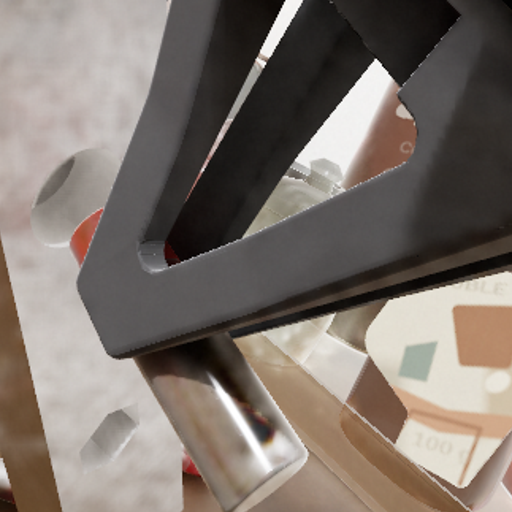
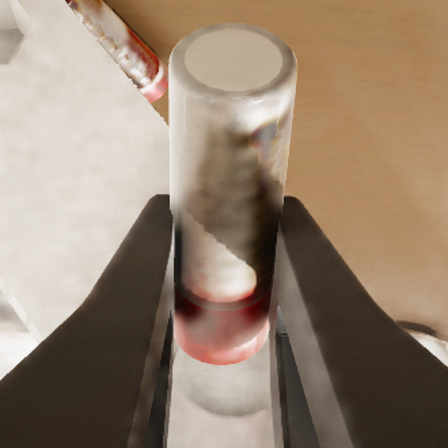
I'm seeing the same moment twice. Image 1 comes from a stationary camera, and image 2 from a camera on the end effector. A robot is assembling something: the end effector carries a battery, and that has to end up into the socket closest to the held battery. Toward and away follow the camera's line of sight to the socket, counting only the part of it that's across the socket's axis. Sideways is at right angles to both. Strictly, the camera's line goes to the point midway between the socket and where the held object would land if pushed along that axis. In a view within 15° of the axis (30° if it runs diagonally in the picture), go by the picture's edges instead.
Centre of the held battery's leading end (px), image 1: [104, 223]
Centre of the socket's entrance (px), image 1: [79, 198]
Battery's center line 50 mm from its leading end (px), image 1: [269, 486]
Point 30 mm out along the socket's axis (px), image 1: [204, 288]
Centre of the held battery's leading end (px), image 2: [219, 331]
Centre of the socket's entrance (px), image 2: [232, 353]
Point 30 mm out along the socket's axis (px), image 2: [235, 286]
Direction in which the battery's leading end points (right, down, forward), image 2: [-0.02, 0.69, 0.72]
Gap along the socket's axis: 5.6 mm
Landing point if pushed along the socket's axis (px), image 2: [219, 342]
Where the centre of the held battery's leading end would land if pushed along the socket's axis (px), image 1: [83, 208]

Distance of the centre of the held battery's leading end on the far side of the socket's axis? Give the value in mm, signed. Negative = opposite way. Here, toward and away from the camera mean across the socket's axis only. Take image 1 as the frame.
+2.3

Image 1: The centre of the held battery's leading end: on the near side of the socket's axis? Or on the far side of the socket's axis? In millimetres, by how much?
Far side, 2.3 mm

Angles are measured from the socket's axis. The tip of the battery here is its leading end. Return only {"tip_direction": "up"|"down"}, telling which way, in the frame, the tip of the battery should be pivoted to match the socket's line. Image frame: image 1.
{"tip_direction": "down"}

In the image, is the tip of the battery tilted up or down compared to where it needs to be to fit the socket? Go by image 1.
up

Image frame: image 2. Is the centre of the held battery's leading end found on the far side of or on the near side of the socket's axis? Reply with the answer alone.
Far side
